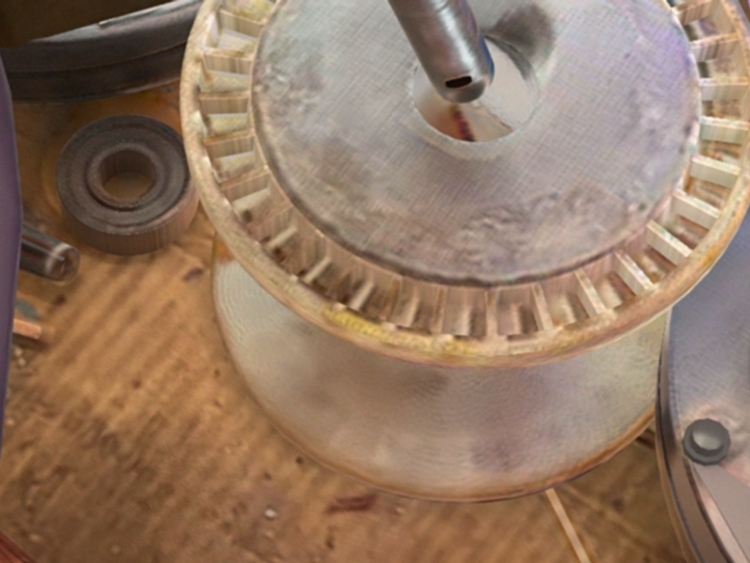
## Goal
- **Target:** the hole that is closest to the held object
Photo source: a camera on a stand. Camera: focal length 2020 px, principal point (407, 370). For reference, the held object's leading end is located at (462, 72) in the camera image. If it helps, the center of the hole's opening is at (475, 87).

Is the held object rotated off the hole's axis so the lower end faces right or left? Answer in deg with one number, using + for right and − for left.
10

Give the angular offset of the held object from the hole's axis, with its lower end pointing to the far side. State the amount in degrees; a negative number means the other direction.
16
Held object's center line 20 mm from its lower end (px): (447, 41)
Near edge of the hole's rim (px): (470, 142)
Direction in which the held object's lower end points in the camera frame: [0.17, 0.17, 0.97]
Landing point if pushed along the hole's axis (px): (461, 86)
